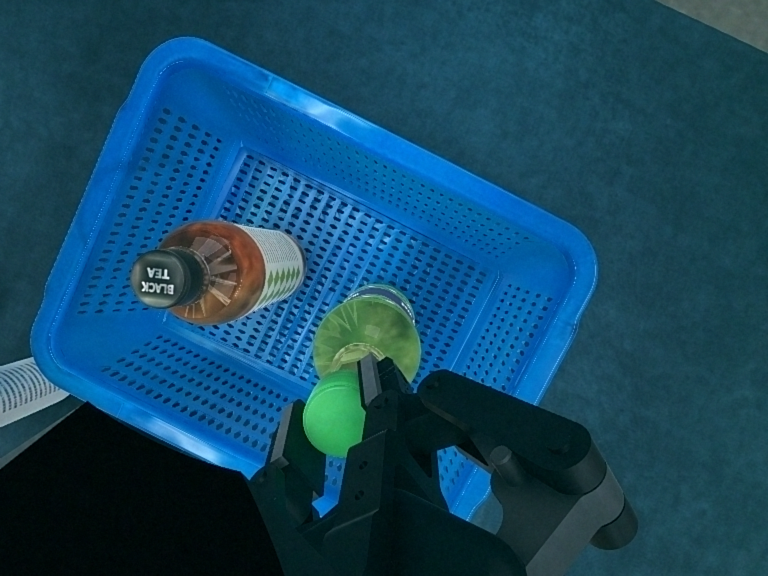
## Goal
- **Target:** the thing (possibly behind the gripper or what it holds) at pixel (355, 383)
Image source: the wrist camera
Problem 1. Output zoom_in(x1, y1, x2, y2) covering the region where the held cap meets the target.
zoom_in(290, 320, 440, 470)
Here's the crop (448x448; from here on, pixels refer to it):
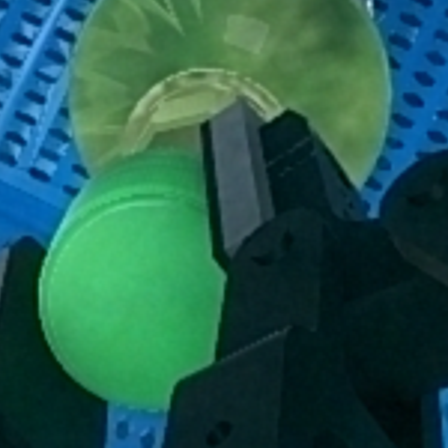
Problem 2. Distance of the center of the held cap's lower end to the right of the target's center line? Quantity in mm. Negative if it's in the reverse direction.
-0.7
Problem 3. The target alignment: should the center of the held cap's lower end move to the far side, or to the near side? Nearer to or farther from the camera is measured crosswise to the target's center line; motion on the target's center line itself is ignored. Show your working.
Leading end at (168, 254), target at (196, 189)
Gap along the axis ≈ 22.2 mm
Pushed straight on, it lands at (186, 203)
Its miss has a component of 16.5 px to the far side
Scale that way ≈ 6.15 px/mm
Offset = 16.5 / 6.15 = 2.7 mm
Answer: Near side
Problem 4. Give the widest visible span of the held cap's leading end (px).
218 px
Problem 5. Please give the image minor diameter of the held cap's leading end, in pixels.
210 px
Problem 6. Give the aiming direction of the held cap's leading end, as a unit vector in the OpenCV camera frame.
[0.04, -0.07, 1.00]
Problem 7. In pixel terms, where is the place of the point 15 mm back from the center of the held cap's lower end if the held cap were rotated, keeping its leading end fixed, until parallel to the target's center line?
(154, 295)
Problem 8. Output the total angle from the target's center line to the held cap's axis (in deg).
1 degree
